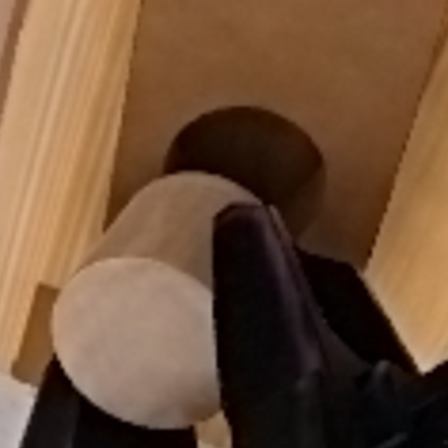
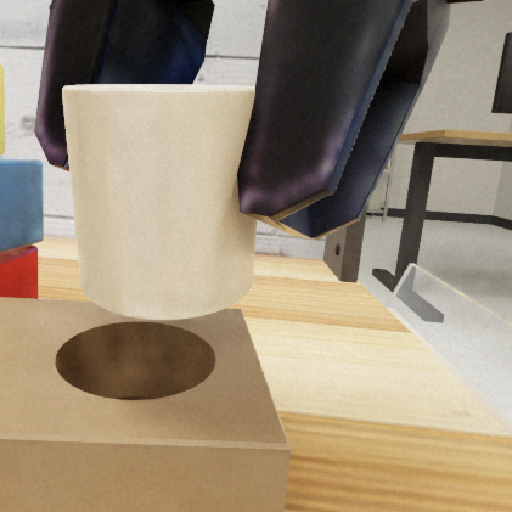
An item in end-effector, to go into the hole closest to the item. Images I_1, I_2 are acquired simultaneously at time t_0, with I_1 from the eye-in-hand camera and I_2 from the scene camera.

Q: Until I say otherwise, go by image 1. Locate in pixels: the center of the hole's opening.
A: (244, 181)

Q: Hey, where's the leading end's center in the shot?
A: (201, 251)

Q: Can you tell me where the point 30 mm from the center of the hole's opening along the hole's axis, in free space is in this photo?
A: (226, 279)

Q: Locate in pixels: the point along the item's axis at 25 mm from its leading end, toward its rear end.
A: (154, 330)

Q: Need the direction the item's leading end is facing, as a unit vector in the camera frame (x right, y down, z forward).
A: [0.30, -0.40, 0.86]

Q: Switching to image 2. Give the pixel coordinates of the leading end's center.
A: (167, 275)

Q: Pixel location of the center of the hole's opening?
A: (137, 353)

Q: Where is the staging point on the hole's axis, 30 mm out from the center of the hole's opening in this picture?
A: (144, 191)

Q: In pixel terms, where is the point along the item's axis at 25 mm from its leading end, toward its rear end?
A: (165, 121)

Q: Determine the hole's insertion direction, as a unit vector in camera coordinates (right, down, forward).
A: [-0.06, 0.98, 0.18]

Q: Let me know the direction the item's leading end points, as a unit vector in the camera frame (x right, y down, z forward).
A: [-0.01, 0.94, 0.34]

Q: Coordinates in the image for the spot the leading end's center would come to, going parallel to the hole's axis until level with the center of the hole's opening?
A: (163, 367)

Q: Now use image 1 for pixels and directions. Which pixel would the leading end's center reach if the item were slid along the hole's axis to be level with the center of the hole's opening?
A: (213, 199)

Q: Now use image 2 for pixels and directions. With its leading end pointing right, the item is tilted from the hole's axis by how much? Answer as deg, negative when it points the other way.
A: +4

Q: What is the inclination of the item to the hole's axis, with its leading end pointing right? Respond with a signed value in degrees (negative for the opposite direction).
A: +4

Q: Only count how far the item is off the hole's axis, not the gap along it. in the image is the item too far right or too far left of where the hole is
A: too far right

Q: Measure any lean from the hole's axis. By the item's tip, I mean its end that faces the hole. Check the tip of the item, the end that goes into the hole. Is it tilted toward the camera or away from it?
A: Away from it

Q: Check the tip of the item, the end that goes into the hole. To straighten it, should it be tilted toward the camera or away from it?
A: Toward the camera

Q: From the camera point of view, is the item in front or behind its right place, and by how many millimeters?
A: In front, 4.8 mm

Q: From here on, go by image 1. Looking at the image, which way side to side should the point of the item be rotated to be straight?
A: Left

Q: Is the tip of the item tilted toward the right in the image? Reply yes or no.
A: yes
